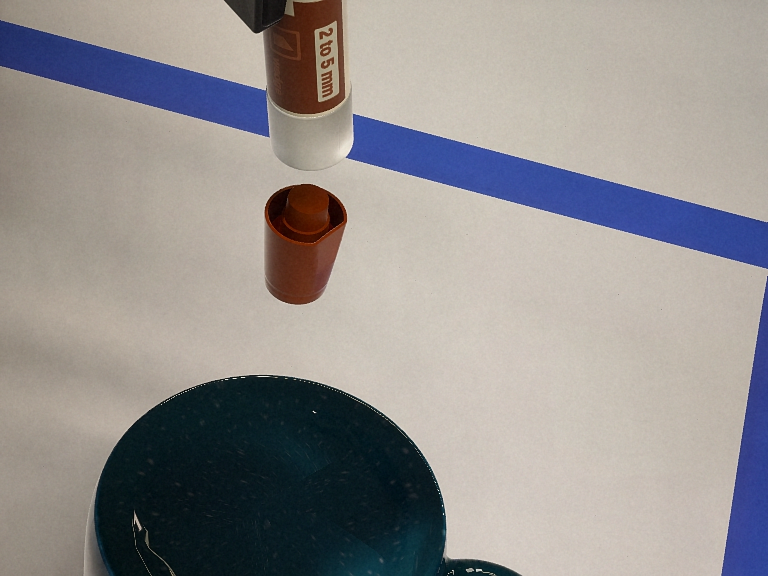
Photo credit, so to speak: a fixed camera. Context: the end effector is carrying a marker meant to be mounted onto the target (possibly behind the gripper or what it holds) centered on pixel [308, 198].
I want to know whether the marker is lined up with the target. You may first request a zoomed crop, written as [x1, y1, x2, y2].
[210, 10, 450, 250]
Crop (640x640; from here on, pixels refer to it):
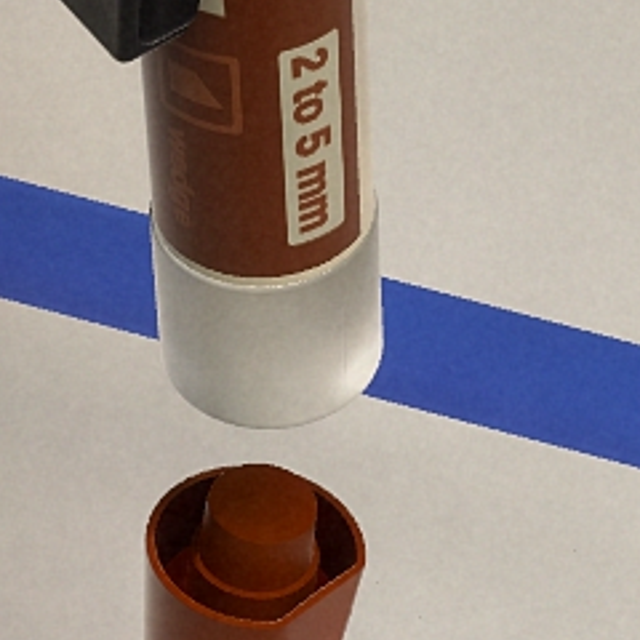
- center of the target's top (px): [262, 502]
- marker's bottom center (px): [271, 348]
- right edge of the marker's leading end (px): [382, 355]
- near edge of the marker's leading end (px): [259, 431]
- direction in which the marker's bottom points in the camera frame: [0.01, 0.62, 0.78]
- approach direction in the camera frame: [-0.14, 0.65, 0.74]

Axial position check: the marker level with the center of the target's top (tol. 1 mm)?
no
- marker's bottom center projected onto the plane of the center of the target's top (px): [244, 519]

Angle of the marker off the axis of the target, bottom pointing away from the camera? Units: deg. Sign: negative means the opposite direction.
4

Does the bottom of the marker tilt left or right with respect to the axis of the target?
right

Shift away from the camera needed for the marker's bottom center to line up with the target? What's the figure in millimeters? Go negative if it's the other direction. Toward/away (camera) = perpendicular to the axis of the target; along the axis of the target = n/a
2.3

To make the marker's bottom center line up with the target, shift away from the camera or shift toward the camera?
away
